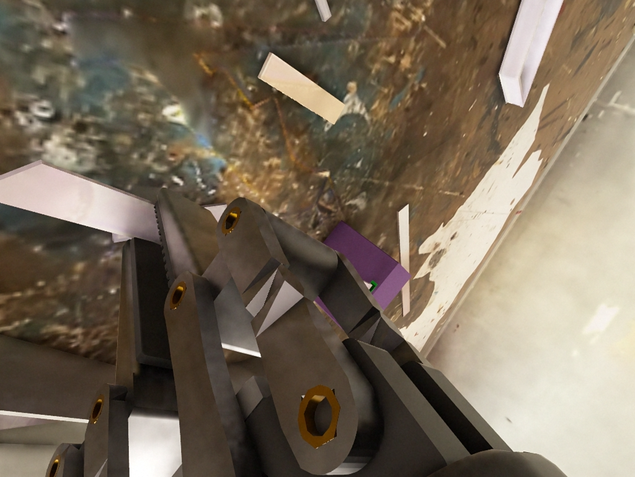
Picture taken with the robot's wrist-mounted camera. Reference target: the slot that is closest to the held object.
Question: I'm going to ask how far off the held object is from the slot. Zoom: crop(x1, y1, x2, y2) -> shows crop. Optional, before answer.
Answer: crop(290, 250, 390, 350)
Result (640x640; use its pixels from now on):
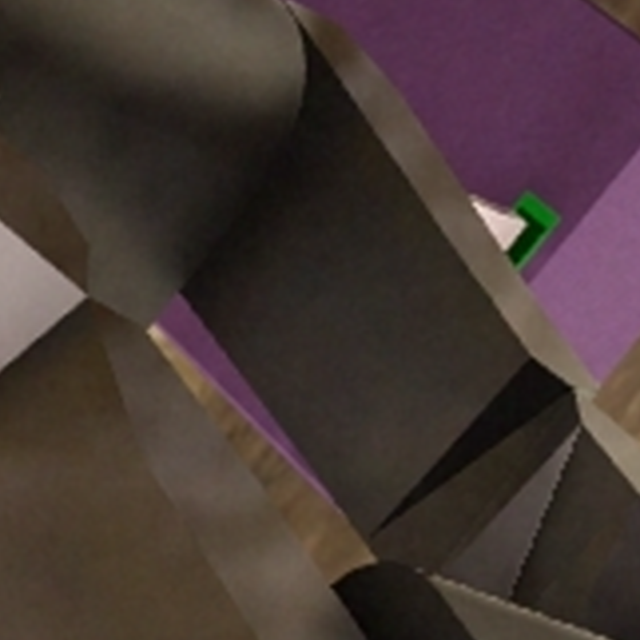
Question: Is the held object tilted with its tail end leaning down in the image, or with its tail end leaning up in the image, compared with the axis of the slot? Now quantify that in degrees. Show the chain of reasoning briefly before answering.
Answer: Leading end at [484, 262]
10 mm back along its center line: [452, 252]
If it were straight, that would be at [456, 244]
The difference has a component of 6.6 px down in the image
At about 7.68 px/mm, that's 6.6 / 7.68 = 0.9 mm
Its tail end leans asin(0.9 / 10) = 5° that way, so its leading end points up in the image
Answer: 5° down
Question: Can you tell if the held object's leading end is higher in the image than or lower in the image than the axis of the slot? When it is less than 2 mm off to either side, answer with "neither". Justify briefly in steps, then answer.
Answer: Leading end at [484, 262], slot at [492, 268]
Gap along the axis ≈ 2.1 mm
Pushed straight in, it lands at [489, 265]
Its miss has a component of 2.6 px up in the image
Scale that way ≈ 7.46 px/mm
Offset = 2.6 / 7.46 = 0.3 mm
Answer: neither
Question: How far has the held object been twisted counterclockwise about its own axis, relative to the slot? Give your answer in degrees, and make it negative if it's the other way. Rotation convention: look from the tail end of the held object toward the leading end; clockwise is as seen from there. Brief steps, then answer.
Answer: Across its leading end, its midline runs from [449, 307] to [519, 216]
Matched to the slot, that would run from [449, 308] to [518, 216]
So it's rolled about 1° clockwise
Answer: -1
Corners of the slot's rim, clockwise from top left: [520, 205], [547, 228], [463, 330], [437, 307]
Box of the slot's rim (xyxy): [437, 205, 547, 330]
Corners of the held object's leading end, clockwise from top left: [512, 210], [526, 223], [456, 314], [442, 300]
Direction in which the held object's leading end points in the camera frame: [0.52, 0.25, 0.82]
